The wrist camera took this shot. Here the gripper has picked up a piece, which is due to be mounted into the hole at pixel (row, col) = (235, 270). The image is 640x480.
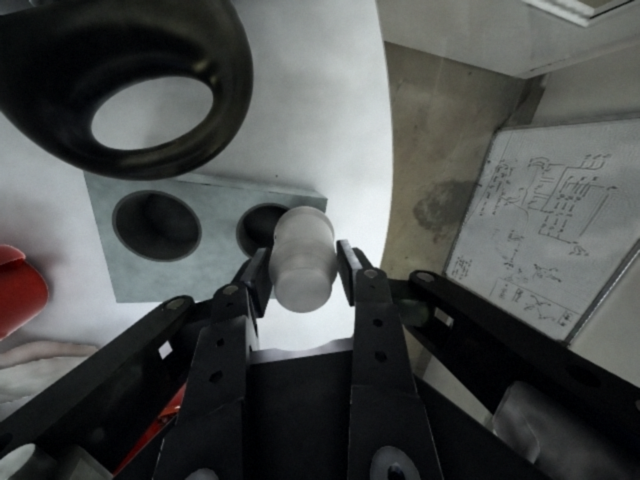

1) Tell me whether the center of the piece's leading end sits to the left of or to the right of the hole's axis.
Right
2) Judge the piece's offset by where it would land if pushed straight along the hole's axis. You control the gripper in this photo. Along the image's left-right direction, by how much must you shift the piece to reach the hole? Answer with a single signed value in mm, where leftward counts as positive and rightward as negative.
+25.2 mm
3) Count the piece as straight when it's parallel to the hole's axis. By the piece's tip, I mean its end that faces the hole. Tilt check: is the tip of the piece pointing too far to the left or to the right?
right
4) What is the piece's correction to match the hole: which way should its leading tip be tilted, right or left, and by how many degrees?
Left, 9 degrees
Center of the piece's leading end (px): (304,234)
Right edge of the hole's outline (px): (300,228)
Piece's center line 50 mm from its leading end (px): (305,268)
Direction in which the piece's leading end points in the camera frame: [-0.08, -0.39, 0.92]
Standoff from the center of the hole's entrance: 5.3 mm
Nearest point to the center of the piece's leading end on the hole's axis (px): (271,237)
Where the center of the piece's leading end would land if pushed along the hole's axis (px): (303,232)
